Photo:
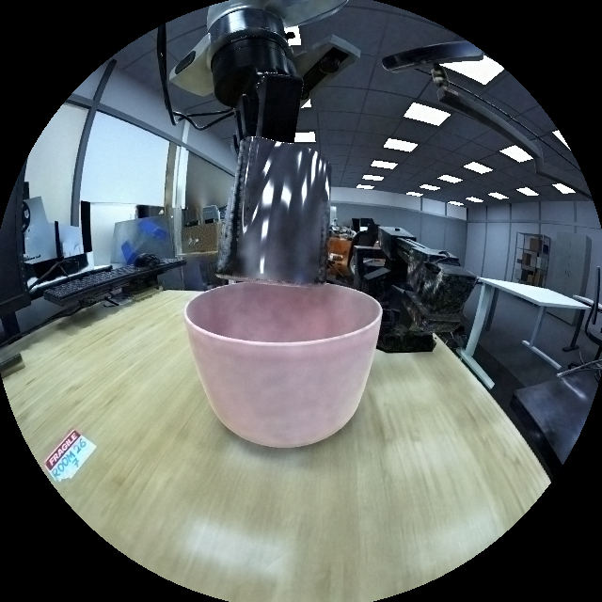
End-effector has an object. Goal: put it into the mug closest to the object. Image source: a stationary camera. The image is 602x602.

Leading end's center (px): x=270, y=281
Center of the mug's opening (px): x=282, y=299
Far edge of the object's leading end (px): x=270, y=278
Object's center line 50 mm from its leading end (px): x=278, y=209
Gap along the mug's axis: 9.7 mm
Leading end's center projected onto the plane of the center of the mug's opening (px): x=270, y=294

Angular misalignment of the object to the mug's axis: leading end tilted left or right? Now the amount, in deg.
Left, 6°

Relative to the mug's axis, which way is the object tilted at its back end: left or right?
Right

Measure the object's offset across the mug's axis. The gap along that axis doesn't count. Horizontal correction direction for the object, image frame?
right

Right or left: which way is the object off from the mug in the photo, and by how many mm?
Left, 8.3 mm

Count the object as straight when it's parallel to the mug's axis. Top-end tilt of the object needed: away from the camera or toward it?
The top end needs tilting 9° toward the camera.

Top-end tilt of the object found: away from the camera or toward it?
The top end is tilted 9° away from the camera.

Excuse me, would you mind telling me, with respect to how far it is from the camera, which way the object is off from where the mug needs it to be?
Too far from the camera

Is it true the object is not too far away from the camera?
No
